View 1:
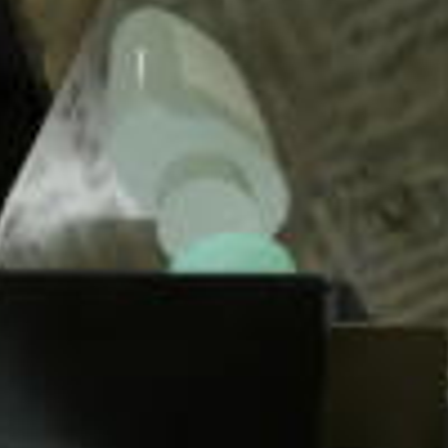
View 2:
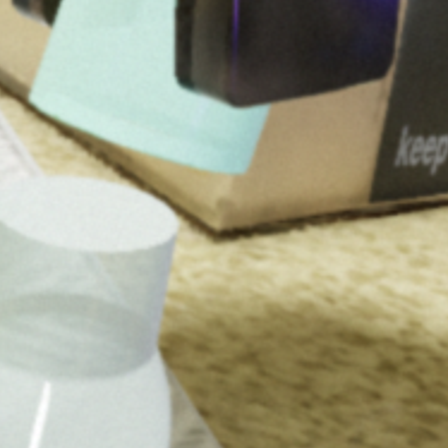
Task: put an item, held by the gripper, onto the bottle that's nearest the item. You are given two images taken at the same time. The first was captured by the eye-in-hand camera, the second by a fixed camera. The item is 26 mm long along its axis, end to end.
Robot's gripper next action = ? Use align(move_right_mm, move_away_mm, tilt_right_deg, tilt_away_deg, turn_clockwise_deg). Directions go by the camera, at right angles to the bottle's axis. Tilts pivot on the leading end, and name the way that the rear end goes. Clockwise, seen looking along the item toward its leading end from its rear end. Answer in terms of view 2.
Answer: align(-3.8, -7.8, -10, -12, 0)
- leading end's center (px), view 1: [229, 280]
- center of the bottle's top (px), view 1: [207, 225]
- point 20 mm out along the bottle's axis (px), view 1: [217, 278]
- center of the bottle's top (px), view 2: [86, 211]
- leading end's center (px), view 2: [138, 137]
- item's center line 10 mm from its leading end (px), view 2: [171, 41]
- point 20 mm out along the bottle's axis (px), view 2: [116, 7]
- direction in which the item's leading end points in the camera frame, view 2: [-0.34, 0.94, 0.06]
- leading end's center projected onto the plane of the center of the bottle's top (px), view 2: [130, 187]
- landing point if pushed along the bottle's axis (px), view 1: [226, 266]
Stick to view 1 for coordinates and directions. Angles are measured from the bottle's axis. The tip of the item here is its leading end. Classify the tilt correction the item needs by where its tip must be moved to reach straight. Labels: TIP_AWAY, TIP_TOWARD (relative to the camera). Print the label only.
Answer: TIP_AWAY
